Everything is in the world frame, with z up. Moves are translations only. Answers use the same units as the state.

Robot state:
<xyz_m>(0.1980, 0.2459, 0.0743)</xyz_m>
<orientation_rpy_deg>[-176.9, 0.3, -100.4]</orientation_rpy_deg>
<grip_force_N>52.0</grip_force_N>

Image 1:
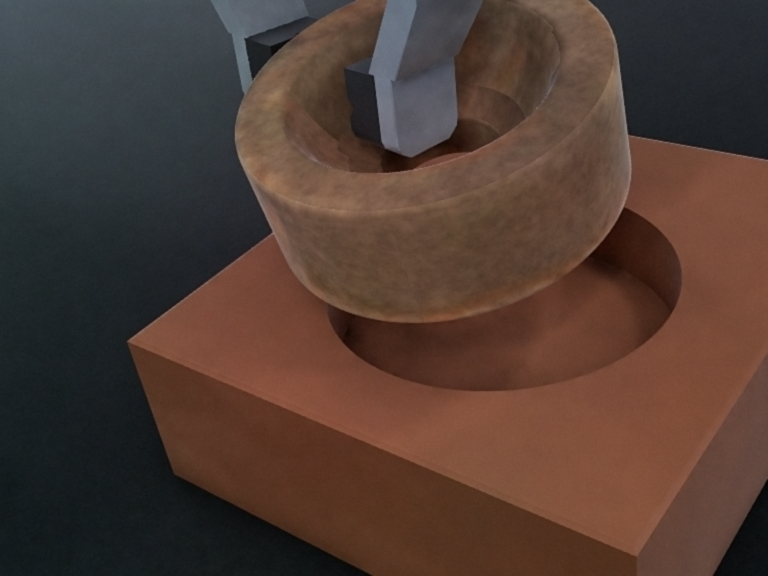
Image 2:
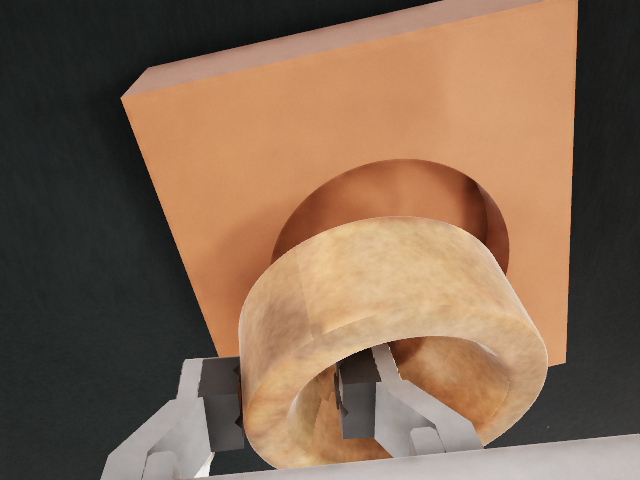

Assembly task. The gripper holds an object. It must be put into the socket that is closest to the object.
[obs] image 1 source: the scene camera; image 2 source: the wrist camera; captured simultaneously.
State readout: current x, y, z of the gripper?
(0.1980, 0.2459, 0.0743)
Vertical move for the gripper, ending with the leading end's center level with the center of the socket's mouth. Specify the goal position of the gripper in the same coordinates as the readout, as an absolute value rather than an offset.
(0.1980, 0.2459, 0.0550)
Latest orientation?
[-176.9, 0.3, -100.4]
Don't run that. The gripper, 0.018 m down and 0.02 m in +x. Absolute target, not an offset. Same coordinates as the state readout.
(0.2180, 0.2459, 0.0563)
